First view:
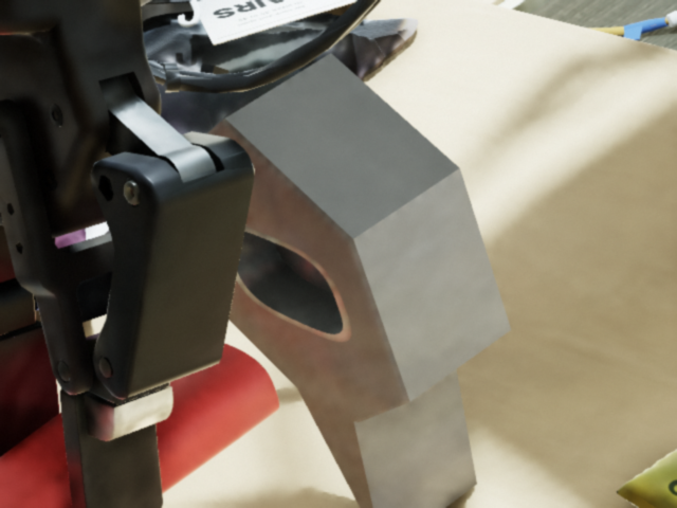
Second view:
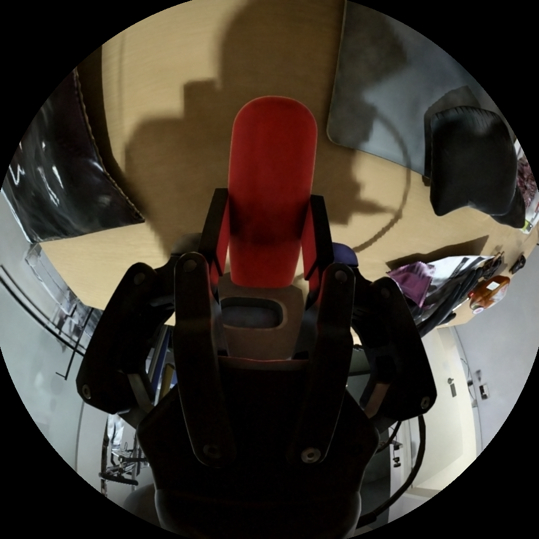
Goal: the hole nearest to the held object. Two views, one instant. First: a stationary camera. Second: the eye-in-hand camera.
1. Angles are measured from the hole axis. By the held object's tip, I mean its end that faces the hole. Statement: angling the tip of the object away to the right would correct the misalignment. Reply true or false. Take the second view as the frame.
false
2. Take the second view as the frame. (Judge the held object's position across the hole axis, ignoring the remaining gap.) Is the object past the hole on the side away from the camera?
Yes
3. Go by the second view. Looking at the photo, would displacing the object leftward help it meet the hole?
Yes
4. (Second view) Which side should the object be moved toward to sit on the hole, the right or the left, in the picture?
left
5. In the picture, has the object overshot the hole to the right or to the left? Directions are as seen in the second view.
It has overshot to the right.
